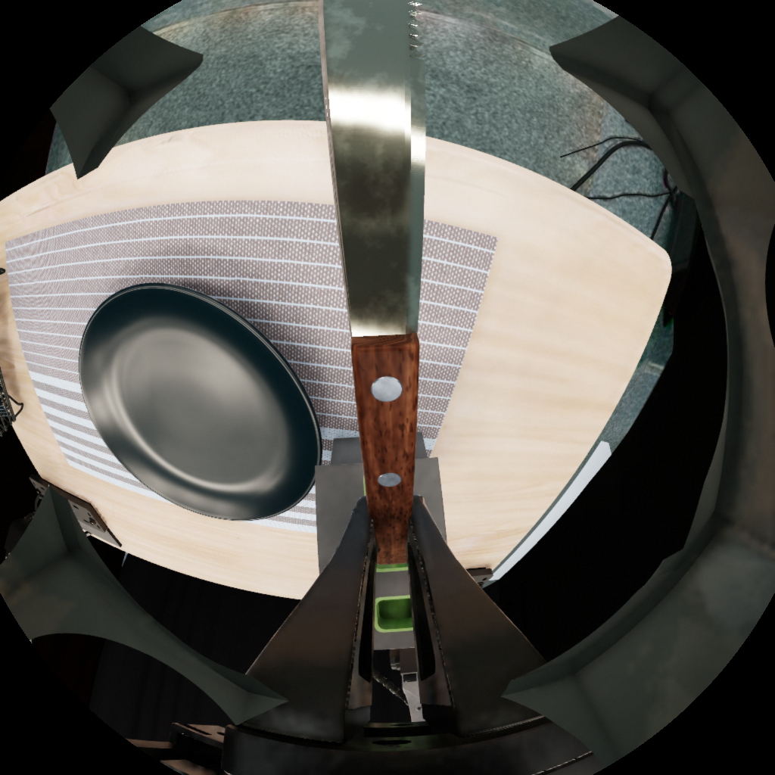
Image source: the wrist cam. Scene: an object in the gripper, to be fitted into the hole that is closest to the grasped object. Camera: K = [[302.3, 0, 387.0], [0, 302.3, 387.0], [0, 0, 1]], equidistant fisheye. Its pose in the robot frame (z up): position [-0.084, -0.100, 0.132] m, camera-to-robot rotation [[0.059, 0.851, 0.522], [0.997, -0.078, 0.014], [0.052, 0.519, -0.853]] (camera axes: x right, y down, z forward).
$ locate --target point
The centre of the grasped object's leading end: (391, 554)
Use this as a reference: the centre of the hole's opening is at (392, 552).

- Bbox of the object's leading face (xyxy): [374, 543, 408, 565]
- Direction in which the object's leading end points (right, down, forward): [0.02, 0.80, 0.60]
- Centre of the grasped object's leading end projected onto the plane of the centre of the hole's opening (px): (391, 548)
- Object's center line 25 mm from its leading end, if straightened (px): (391, 562)
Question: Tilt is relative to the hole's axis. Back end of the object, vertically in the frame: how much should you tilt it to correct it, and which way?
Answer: 28°, down
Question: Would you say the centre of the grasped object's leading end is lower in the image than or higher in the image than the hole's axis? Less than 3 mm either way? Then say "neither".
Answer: neither
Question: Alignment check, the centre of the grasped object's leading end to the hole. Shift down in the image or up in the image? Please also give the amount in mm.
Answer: 2 mm down
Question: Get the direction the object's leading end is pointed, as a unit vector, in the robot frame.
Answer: [0.99, -0.03, -0.10]
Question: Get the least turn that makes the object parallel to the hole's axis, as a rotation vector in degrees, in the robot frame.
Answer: [1, 28, 2]
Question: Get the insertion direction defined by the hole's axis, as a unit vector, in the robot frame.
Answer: [0.83, 0.00, -0.55]
